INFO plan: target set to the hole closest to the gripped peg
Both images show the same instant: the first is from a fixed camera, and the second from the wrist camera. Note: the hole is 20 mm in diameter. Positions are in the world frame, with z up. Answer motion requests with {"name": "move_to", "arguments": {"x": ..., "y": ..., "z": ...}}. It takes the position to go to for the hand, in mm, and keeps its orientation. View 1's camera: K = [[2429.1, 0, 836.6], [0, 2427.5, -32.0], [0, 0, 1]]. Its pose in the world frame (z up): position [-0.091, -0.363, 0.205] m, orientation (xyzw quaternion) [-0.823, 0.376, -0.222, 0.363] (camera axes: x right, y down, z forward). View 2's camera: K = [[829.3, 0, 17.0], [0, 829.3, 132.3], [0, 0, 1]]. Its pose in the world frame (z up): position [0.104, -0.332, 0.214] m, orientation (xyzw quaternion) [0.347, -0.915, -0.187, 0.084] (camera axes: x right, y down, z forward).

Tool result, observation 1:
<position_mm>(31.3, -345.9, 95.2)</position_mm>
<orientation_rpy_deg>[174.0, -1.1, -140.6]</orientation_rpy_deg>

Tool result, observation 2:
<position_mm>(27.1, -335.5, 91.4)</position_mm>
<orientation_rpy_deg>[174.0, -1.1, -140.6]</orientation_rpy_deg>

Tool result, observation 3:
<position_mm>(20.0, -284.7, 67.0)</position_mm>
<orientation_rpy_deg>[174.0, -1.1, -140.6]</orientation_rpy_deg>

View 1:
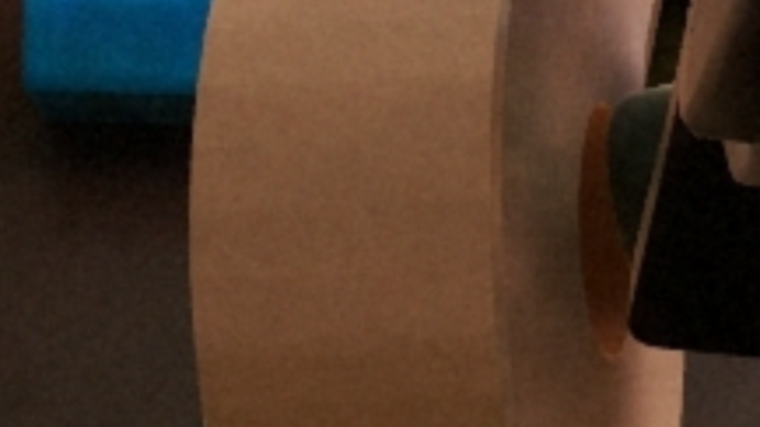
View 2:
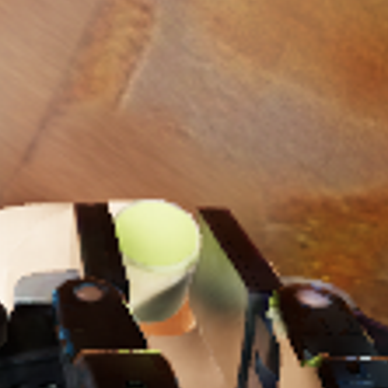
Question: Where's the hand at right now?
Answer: (20.0, -284.7, 67.0)
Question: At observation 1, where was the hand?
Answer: (31.3, -345.9, 95.2)
